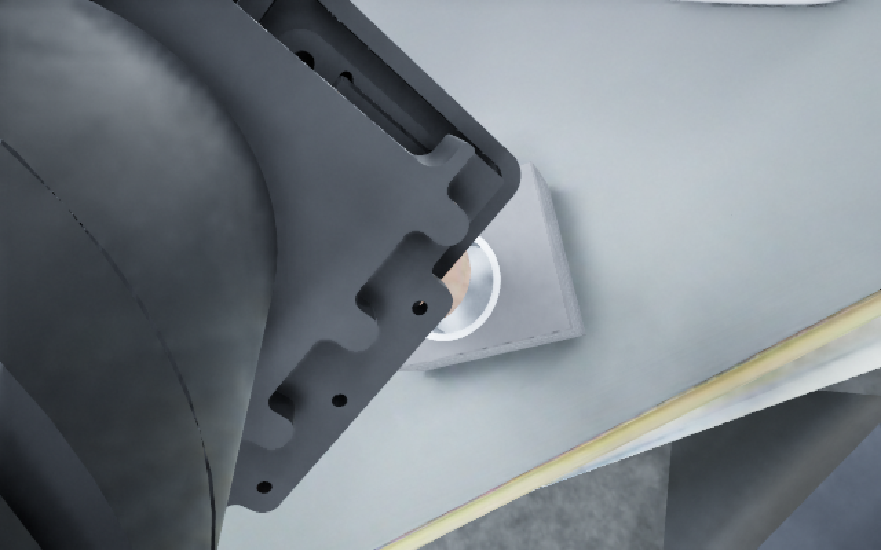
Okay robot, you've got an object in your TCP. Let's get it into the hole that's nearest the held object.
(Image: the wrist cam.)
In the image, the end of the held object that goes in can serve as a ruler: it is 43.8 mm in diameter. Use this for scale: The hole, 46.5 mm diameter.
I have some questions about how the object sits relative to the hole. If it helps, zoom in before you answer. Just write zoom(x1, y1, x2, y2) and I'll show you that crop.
zoom(340, 170, 530, 360)
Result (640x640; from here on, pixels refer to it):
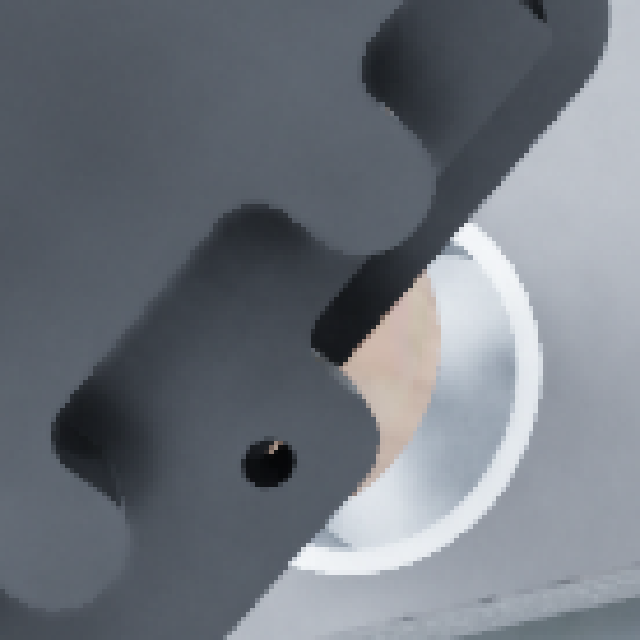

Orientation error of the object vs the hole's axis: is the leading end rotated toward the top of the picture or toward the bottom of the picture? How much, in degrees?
1° down

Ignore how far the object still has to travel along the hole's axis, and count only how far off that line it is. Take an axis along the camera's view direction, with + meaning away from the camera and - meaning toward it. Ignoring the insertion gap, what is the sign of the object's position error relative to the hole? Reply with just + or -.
+

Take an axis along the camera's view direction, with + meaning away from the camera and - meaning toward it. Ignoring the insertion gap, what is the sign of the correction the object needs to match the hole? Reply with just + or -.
-

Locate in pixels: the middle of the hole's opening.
(353,379)

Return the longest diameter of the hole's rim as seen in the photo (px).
343

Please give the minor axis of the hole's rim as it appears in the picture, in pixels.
310

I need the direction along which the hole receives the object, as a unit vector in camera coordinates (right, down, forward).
[0.40, 0.17, 0.90]

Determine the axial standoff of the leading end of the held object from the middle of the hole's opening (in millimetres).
17.9
